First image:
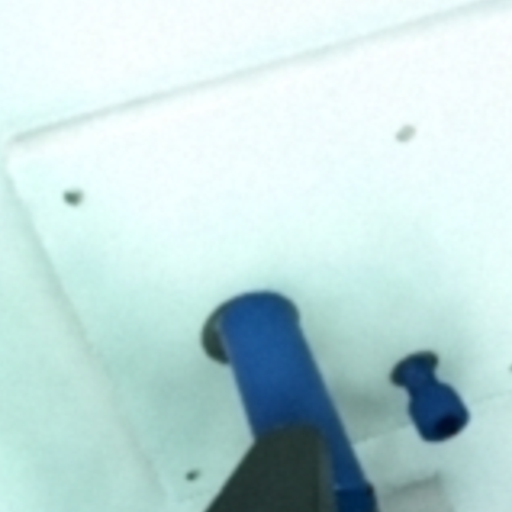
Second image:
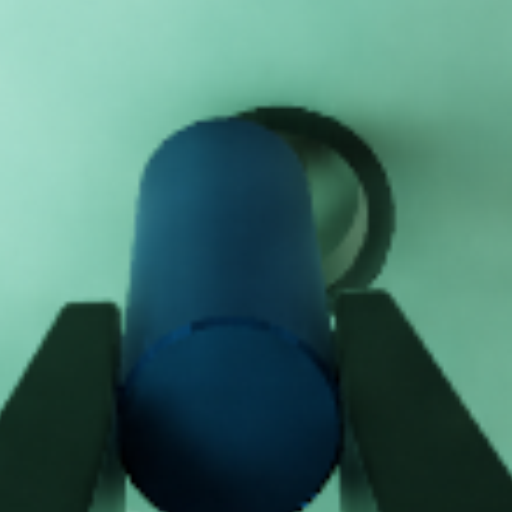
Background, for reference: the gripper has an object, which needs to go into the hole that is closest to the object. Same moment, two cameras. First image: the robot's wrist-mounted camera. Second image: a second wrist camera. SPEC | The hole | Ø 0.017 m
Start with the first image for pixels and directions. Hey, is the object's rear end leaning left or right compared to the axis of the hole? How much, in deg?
Left, 1°

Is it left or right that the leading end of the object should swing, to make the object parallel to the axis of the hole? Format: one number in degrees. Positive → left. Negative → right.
1

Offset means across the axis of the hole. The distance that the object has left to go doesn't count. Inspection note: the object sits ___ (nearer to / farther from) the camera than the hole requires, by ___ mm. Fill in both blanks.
Nearer to, 6 mm

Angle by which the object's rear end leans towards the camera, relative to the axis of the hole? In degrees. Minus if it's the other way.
1
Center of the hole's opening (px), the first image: x=250, y=330
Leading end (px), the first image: x=256, y=319
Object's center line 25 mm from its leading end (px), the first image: x=288, y=407
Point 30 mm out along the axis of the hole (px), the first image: x=290, y=436
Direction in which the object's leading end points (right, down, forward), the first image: [-0.25, -0.65, 0.72]
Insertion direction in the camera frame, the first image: [-0.27, -0.66, 0.70]
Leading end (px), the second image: x=224, y=199
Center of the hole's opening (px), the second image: x=277, y=219
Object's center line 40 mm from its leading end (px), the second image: x=228, y=375
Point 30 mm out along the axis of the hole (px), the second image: x=297, y=341
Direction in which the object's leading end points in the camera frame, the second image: [-0.01, -0.16, 0.99]
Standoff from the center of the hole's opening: 0.003 m
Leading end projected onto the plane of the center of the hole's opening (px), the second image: x=223, y=188
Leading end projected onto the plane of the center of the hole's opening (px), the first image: x=252, y=309
